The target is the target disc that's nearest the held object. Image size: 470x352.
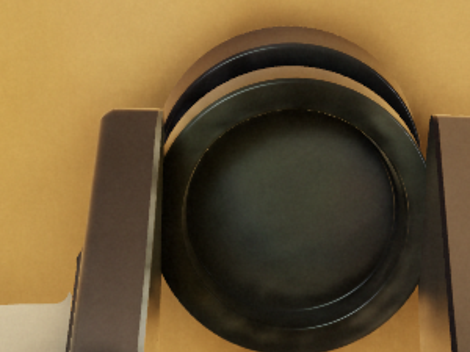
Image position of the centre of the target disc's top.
(289, 171)
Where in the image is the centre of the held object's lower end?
(290, 200)
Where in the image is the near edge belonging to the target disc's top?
(269, 44)
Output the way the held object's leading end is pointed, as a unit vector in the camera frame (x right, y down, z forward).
[-0.02, -0.13, 0.99]
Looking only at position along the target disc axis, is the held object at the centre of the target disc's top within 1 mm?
No
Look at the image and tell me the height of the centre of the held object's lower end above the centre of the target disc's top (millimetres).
6.4
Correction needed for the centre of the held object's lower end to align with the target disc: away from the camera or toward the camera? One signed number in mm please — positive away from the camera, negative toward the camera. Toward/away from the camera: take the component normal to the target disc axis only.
-0.8
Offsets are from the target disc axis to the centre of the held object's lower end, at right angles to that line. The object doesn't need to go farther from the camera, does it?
No, it doesn't.
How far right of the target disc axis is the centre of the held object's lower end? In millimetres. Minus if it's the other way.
-0.4
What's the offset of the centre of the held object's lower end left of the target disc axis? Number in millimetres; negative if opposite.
0.4
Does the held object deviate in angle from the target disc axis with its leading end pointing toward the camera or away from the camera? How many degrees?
8° away
